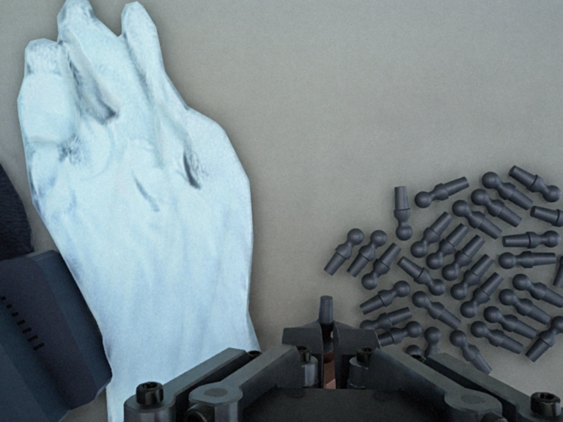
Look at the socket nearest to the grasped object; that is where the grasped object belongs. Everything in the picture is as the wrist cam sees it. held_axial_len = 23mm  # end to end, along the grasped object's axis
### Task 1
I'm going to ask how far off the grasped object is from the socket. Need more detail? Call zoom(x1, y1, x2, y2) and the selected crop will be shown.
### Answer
zoom(280, 270, 380, 370)
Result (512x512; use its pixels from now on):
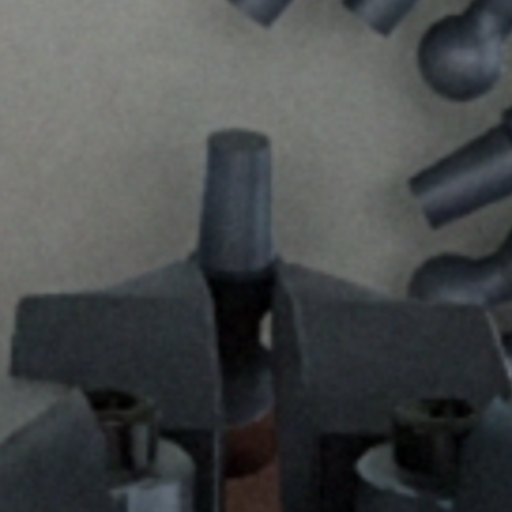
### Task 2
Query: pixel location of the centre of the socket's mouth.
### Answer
(224, 441)
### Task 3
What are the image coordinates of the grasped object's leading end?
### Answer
(230, 422)
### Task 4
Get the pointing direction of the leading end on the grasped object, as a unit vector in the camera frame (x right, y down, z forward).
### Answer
[-0.01, 0.97, 0.23]
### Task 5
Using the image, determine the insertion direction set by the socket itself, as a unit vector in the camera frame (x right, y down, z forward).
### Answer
[0.00, 0.89, 0.46]
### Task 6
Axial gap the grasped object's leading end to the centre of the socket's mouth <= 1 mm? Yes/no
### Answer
Yes
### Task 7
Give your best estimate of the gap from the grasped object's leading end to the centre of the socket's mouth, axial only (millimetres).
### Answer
0 mm
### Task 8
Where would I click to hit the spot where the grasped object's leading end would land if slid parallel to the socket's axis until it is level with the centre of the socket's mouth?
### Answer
(230, 425)
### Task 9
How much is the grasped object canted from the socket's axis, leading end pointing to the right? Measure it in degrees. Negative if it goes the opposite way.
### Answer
+1
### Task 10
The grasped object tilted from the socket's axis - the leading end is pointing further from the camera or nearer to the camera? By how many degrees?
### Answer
Nearer, 14°
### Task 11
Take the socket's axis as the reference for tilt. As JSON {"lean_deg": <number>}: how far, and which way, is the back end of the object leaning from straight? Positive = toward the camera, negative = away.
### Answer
{"lean_deg": -14}
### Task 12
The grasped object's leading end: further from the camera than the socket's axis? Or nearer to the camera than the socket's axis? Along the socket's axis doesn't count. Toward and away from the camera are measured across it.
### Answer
Further
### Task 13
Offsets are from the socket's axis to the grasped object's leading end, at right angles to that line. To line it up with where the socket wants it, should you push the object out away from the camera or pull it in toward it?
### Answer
Pull in
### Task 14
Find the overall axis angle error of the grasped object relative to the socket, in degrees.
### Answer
14°
